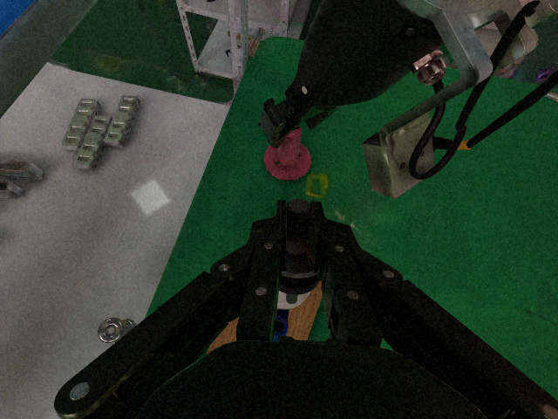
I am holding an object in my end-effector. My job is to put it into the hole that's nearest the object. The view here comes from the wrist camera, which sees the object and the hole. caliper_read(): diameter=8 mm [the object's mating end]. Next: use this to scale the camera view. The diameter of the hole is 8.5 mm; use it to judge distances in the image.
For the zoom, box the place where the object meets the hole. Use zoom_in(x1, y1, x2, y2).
zoom_in(250, 250, 350, 350)
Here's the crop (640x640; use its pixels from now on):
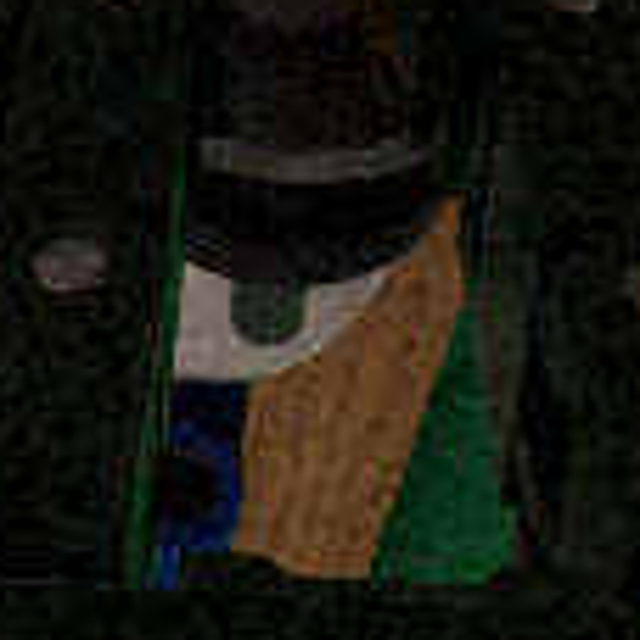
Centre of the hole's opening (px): (173, 483)
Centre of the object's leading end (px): (266, 321)
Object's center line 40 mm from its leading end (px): (288, 50)
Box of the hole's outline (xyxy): [137, 450, 210, 518]
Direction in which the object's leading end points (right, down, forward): [-0.03, 0.83, 0.55]
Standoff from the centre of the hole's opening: 33.1 mm
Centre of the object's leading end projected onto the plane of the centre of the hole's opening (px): (228, 482)
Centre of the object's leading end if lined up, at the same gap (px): (206, 322)
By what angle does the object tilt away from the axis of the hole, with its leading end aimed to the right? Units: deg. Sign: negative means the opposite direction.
+5
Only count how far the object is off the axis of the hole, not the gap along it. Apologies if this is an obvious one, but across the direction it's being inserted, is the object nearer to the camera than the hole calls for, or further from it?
further
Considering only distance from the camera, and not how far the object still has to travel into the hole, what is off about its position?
It is too far from the camera
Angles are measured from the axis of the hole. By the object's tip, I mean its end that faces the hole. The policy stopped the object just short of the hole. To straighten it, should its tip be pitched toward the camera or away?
Its tip should be pitched away from the camera.
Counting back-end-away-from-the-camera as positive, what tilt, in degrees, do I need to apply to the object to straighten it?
-4 degrees
